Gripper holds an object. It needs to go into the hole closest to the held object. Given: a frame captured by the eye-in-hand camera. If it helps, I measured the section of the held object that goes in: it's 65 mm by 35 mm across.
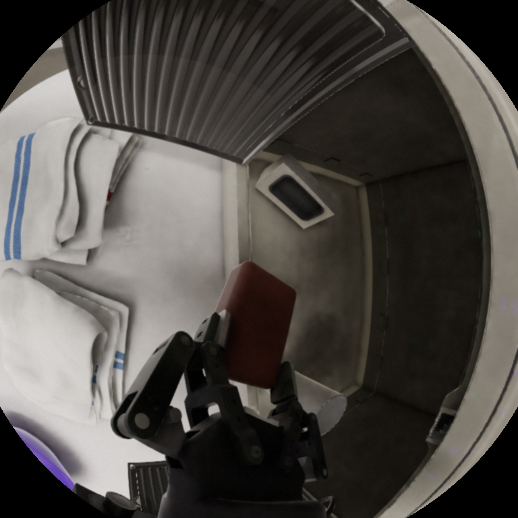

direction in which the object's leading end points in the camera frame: [0.27, -0.80, 0.54]
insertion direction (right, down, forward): [0.32, -0.81, 0.49]
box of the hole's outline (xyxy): [268, 174, 324, 220]
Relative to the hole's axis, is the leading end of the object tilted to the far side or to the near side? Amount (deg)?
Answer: far side, 3°
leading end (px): (265, 278)
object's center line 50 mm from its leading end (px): (251, 326)
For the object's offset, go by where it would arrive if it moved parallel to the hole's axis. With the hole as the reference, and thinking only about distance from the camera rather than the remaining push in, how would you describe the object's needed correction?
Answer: Closer to the camera
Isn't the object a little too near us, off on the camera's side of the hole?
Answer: No
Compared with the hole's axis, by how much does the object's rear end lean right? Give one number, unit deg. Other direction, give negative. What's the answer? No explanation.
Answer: 3
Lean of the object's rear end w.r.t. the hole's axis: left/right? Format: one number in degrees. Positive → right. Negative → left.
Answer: 3
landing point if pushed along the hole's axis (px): (292, 201)
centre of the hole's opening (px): (296, 199)
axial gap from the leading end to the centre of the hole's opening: 114.2 mm
